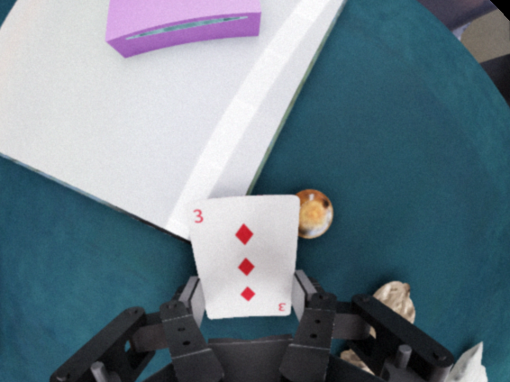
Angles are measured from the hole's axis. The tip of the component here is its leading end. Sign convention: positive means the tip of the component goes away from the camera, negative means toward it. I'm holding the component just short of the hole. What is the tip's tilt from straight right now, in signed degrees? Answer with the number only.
-18
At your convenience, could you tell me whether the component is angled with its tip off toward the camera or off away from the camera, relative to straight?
Toward
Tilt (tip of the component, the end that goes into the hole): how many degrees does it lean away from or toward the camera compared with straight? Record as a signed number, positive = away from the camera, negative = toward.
-18°
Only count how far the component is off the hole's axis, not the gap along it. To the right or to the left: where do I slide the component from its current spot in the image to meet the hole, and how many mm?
To the left, 22.2 mm
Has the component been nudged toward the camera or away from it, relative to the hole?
Toward it
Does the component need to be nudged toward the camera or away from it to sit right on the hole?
Away from it
